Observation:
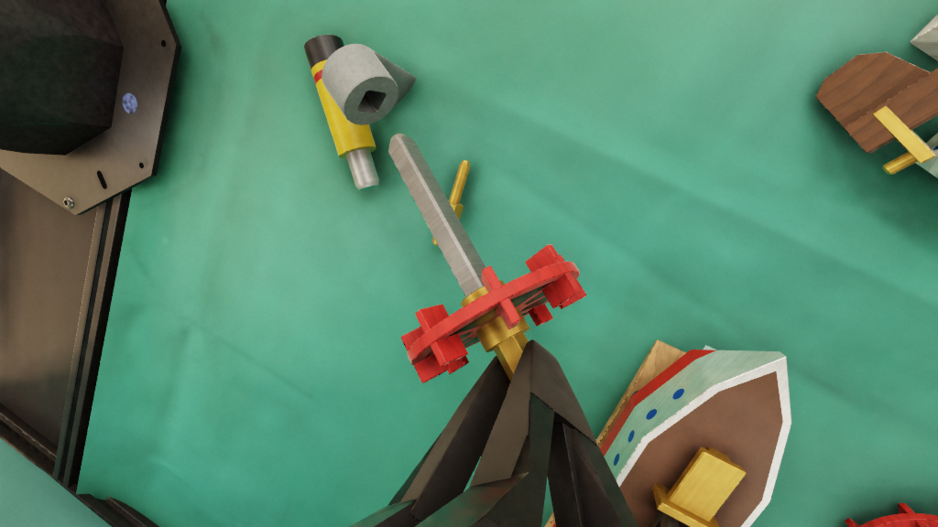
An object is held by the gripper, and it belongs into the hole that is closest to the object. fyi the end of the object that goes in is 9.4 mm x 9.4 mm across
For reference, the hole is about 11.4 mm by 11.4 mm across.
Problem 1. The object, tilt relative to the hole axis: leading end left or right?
right
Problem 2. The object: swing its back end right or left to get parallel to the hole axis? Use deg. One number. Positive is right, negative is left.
+5
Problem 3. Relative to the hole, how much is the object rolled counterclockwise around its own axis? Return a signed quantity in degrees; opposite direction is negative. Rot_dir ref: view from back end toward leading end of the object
-3
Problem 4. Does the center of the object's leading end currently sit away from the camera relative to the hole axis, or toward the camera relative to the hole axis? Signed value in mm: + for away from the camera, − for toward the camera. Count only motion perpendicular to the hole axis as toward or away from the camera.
-1.8
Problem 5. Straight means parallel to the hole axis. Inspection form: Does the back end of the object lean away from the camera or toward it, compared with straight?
The back end leans 4° toward the camera.
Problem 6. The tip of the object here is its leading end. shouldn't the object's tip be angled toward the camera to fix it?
yes
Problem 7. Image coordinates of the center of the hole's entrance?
(371, 102)
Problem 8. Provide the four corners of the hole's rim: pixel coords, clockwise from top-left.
(367, 89), (387, 93), (376, 113), (356, 110)
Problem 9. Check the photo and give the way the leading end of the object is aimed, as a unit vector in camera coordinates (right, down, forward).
[-0.46, -0.84, 0.29]
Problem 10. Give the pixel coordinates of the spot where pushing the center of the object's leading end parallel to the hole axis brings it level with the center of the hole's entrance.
(370, 99)
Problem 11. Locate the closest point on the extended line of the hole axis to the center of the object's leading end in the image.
(398, 140)
